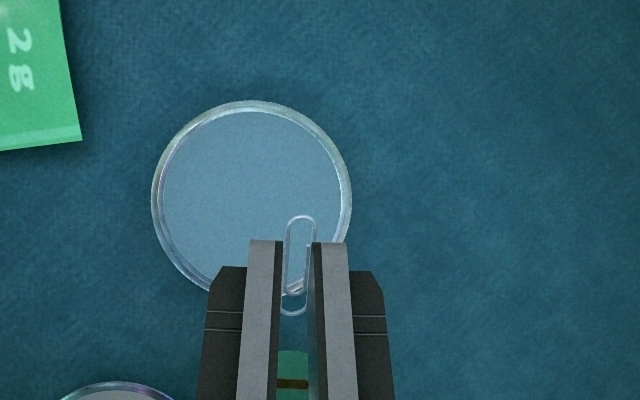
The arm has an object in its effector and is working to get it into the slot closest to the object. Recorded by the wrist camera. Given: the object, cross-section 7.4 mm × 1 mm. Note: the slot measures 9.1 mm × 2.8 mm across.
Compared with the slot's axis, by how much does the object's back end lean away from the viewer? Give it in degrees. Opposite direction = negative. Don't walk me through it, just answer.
-2
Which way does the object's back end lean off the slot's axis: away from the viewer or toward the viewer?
toward
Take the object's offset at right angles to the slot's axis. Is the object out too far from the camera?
No
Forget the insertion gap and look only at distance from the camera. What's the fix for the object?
Move it away from the camera.
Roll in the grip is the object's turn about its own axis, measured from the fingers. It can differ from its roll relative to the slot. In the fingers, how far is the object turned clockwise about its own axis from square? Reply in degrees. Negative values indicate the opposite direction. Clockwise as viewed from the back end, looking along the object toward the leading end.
-9
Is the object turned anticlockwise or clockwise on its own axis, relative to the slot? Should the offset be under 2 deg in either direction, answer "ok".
anticlockwise
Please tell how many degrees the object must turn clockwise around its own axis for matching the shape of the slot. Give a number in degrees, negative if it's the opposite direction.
10
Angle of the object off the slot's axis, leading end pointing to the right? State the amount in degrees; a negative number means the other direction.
1
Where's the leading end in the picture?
[293, 315]
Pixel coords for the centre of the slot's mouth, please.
[290, 383]
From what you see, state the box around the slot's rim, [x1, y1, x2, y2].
[271, 378, 308, 389]
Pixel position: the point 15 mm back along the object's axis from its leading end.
[296, 264]
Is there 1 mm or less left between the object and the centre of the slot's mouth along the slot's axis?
no
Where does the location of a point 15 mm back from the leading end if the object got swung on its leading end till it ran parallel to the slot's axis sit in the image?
[297, 262]
